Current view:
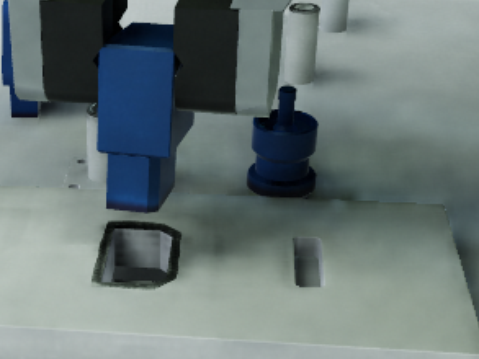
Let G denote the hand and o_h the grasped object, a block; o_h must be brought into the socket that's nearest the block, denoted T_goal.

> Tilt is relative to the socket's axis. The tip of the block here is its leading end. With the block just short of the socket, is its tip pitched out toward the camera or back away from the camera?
Out toward the camera

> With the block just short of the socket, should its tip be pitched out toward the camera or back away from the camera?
Back away from the camera

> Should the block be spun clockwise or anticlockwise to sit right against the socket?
anticlockwise

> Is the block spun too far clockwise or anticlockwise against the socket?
clockwise

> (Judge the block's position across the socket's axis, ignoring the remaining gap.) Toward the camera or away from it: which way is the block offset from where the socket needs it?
Toward

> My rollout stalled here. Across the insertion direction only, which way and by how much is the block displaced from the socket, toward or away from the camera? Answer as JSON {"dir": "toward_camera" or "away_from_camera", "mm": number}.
{"dir": "toward_camera", "mm": 5.6}

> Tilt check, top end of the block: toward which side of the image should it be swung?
Left
